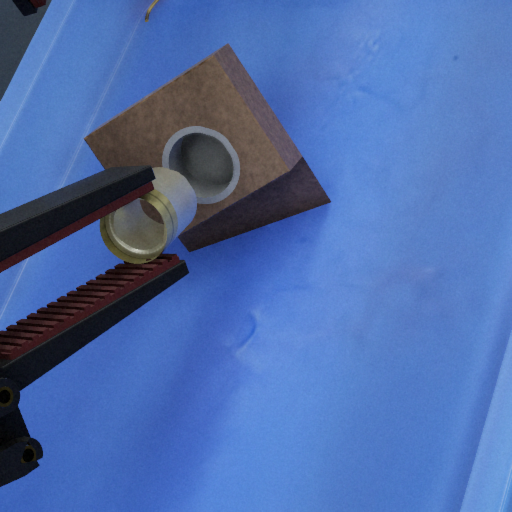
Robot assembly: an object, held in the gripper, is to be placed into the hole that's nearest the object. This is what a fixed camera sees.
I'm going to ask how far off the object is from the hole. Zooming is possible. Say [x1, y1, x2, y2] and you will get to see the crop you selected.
[70, 90, 260, 280]
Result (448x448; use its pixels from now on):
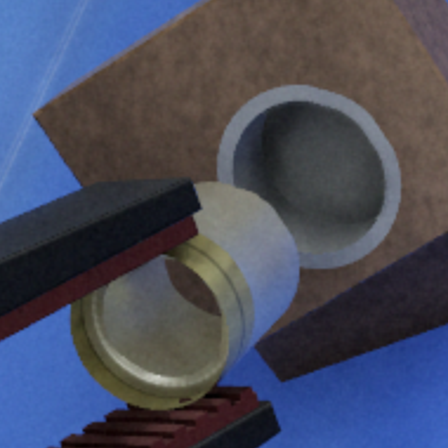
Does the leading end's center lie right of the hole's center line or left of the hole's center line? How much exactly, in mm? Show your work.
Leading end at (223, 258), hole at (308, 177)
Gap along the axis ≈ 32.1 mm
Pushed straight in, it lands at (293, 188)
Its miss has a component of 15.2 px left
Scale that way ≈ 6.36 px/mm
Offset = 15.2 / 6.36 = 2.4 mm
Final answer: Left, 2.4 mm
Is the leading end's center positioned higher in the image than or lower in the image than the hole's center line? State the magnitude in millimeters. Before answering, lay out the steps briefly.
Leading end at (223, 258), hole at (308, 177)
Gap along the axis ≈ 32.1 mm
Pushed straight in, it lands at (293, 188)
Its miss has a component of 11.7 px down in the image
Scale that way ≈ 6.31 px/mm
Offset = 11.7 / 6.31 = 1.9 mm
Final answer: Lower, 1.9 mm
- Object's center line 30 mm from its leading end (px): (148, 330)
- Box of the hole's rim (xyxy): [232, 100, 385, 253]
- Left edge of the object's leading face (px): (146, 250)
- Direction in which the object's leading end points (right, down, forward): [0.28, -0.36, 0.89]
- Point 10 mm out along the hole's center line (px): (287, 198)
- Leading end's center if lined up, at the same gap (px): (238, 247)
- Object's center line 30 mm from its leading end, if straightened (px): (149, 331)
